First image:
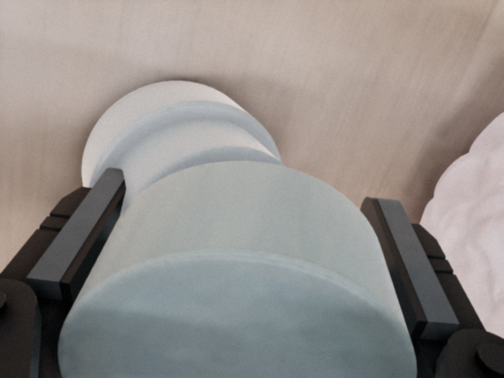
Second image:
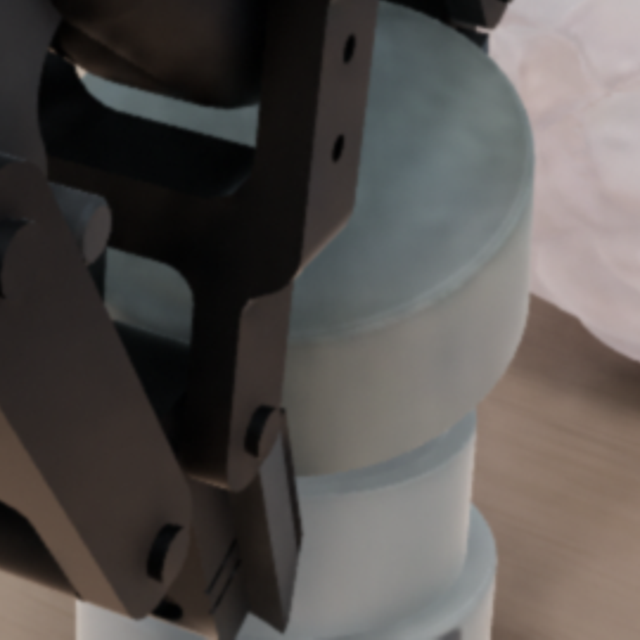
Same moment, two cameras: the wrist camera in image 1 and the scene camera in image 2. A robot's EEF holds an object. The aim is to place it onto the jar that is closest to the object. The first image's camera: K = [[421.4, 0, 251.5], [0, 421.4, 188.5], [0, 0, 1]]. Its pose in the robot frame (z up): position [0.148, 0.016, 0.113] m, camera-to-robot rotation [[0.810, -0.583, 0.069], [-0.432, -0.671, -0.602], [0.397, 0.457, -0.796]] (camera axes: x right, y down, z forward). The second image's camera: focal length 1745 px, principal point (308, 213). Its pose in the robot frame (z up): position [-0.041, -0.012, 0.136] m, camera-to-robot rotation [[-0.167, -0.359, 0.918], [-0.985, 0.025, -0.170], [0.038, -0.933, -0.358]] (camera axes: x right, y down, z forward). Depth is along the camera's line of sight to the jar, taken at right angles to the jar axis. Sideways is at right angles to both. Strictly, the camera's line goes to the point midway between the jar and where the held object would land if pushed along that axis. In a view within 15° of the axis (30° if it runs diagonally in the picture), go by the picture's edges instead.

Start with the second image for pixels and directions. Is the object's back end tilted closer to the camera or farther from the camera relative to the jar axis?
Closer

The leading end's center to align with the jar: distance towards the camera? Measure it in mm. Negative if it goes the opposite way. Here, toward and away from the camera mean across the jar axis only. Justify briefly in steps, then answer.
The second image: leading end at (298, 288), jar at (291, 401)
The first image: leading end at (244, 279), jar at (218, 238)
Let g be the gap along the axis, d the offset away from the second image's camera, and s the offset to the right in the second image
s ≈ 0.3 mm
In the second image it looks 13.1 mm out along the axis: 0.89 g + 0.46 d = 13.1
In the first image it looks 0.1 mm across the axis (right is positive): 1.0 d - 0.08 s = 0.1
Solving: g = 14.7 mm, d = 0.1 mm
Answer: 0.1

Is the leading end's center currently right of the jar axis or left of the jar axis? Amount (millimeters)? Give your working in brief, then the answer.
Leading end at (298, 288), jar at (291, 401)
Gap along the axis ≈ 14.7 mm
Pushed straight on, it lands at (294, 400)
Its miss has a component of 2.2 px right
Scale that way ≈ 8.38 px/mm
Offset = 2.2 / 8.38 = 0.3 mm
Answer: Right, 0.3 mm
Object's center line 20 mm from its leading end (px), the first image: (236, 371)
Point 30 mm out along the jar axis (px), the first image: (278, 337)
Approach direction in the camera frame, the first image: [-0.40, -0.46, 0.80]
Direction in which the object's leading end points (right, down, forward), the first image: [0.05, -0.53, 0.84]
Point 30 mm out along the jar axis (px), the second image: (301, 164)
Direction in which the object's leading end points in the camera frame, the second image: [0.06, 0.69, 0.72]
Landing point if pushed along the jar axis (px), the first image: (219, 238)
